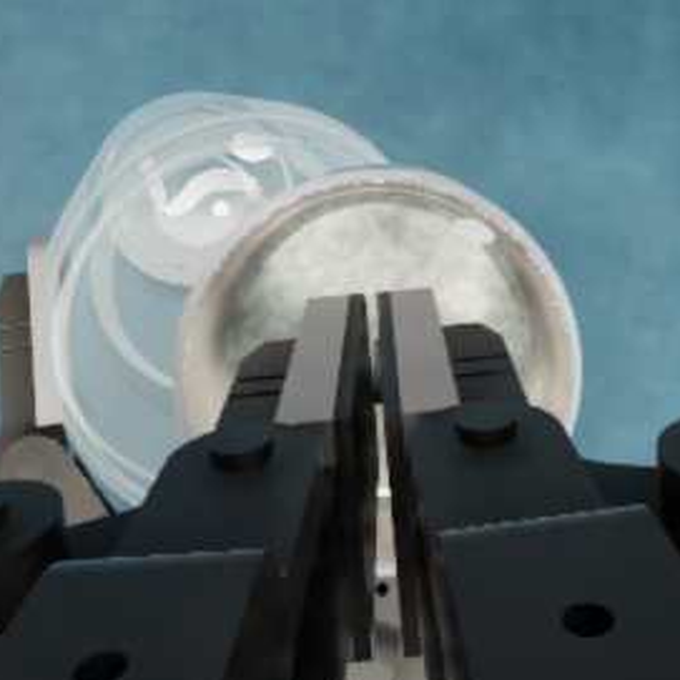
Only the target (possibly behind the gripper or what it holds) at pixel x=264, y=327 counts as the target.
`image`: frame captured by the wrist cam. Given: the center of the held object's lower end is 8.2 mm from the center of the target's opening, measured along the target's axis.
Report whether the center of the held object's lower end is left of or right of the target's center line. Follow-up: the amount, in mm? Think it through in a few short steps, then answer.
Leading end at [380, 325], target at [264, 327]
Gap along the axis ≈ 8.2 mm
Pushed straight in, it lands at [367, 312]
Its miss has a component of 103.2 px right
Scale that way ≈ 6.57 px/mm
Offset = 103.2 / 6.57 = 15.7 mm
=> right, 15.7 mm
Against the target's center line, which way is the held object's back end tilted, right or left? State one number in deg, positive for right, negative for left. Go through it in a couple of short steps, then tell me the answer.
Leading end at [380, 325]
30 mm back along its center line: [377, 397]
If it were straight, that would be at [440, 389]
The difference has a component of 61.0 px left
At about 8.36 px/mm, that's 61.0 / 8.36 = 7.3 mm
Its back end leans asin(7.3 / 30) = 14° that way, so its leading end points right
=> -14
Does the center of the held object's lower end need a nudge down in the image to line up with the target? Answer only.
yes
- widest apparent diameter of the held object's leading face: 327 px
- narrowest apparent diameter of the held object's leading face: 321 px
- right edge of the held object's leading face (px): [542, 325]
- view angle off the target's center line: 16 degrees
